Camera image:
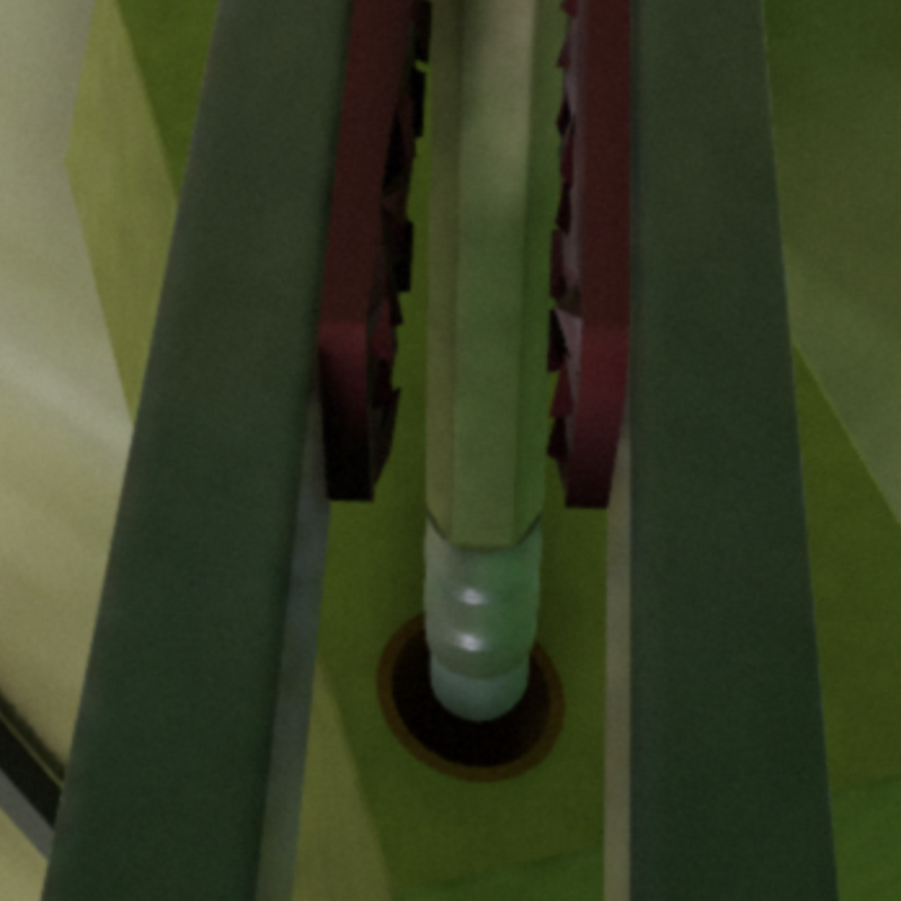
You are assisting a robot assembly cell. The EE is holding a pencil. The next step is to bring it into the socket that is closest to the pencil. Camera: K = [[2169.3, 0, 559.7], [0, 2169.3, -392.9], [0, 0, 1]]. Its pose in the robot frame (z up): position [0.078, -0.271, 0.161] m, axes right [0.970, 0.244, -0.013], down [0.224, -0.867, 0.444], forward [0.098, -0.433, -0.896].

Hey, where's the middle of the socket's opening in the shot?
(471, 691)
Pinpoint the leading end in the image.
(478, 682)
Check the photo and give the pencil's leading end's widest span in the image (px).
98 px
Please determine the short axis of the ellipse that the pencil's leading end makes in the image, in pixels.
86 px
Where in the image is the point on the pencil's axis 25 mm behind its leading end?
(486, 430)
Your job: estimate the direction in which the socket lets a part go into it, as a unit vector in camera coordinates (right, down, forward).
[-0.24, 0.87, 0.43]
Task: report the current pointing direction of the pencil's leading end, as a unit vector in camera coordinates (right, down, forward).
[-0.04, 0.89, 0.45]
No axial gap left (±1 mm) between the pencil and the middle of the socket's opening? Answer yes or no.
yes
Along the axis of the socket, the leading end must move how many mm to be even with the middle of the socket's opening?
0.7 mm
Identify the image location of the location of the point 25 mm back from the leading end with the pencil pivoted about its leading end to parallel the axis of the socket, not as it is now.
(564, 438)
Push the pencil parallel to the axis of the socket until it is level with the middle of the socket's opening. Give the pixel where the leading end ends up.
(476, 689)
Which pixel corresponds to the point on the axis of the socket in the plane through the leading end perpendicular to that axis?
(473, 684)
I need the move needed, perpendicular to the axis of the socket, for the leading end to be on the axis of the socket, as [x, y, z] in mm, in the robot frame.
[-0.4, 0.0, 0.2]
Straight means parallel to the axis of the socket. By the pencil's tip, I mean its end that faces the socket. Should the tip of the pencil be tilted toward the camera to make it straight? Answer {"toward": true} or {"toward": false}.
{"toward": true}
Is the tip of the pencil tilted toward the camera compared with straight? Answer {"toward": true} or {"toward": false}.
{"toward": false}
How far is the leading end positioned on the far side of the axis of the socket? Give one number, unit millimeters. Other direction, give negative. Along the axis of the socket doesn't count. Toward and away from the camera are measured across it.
0.3
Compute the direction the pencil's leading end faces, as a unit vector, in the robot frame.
[0.21, -0.98, 0.00]
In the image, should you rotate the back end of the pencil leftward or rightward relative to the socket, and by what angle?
Rightward, 12°
